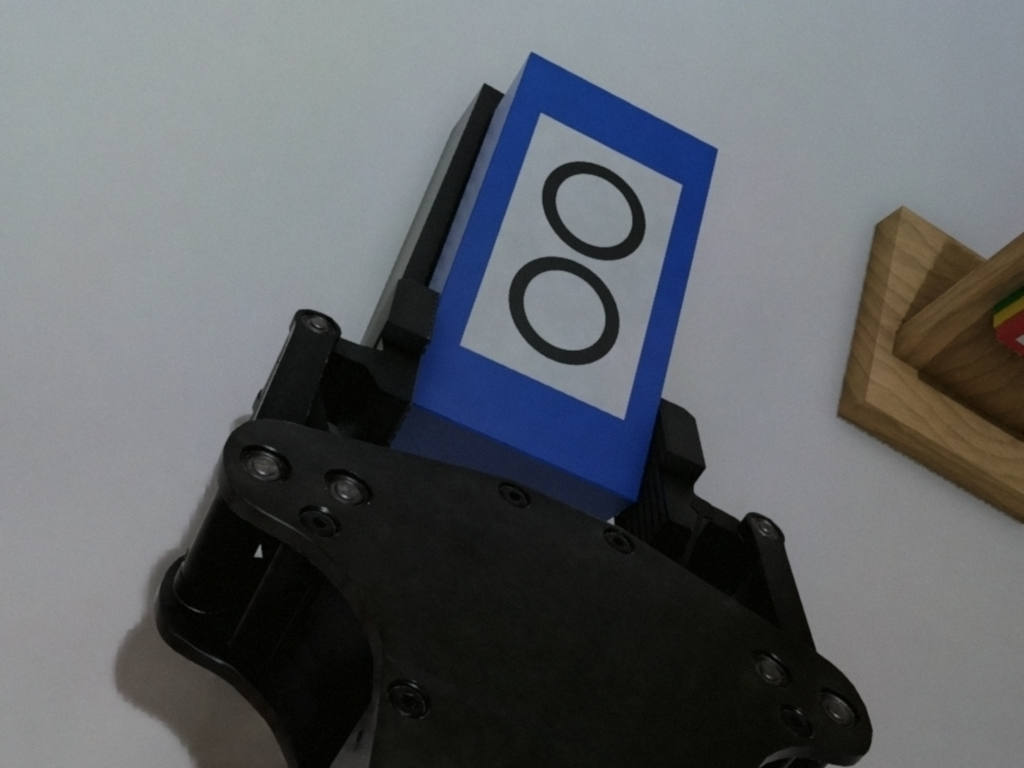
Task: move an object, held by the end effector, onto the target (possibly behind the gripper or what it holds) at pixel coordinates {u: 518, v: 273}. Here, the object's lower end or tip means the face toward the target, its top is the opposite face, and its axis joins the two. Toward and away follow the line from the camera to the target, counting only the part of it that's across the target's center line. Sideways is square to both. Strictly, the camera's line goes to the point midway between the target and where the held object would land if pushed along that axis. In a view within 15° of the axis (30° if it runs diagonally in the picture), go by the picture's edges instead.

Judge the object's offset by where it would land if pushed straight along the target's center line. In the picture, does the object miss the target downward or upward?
It misses downward in the picture.
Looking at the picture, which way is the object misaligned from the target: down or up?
Down
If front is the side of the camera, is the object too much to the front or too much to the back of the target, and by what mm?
Too much to the front, 8.2 mm.
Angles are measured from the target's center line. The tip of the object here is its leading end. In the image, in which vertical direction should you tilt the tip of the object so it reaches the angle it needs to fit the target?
Up
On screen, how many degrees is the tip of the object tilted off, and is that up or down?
3.3°, down
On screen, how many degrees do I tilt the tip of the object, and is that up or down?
3.3°, up
